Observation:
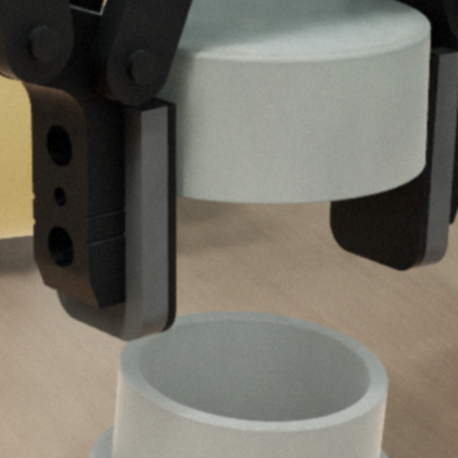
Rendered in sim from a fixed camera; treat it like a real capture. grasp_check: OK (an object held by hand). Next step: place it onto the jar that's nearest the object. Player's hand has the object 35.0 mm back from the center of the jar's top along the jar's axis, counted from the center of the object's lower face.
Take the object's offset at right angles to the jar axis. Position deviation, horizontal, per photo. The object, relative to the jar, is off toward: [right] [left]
Left

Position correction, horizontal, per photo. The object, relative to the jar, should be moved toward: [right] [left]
Right

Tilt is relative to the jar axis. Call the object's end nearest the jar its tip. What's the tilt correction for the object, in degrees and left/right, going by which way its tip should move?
4° left

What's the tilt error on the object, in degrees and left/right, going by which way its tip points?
4° right

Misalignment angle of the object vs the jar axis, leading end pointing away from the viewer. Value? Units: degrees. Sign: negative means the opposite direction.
-6

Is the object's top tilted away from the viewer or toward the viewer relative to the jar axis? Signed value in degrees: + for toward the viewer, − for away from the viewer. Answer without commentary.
-6

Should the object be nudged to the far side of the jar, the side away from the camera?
No

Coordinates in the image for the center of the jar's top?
x=254, y=366

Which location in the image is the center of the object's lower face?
x=258, y=157

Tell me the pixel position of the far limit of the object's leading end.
x=264, y=114

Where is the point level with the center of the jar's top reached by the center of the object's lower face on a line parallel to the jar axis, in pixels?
x=240, y=354

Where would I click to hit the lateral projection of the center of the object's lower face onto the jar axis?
x=273, y=168

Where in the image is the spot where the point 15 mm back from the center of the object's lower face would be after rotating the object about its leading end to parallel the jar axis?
x=266, y=68
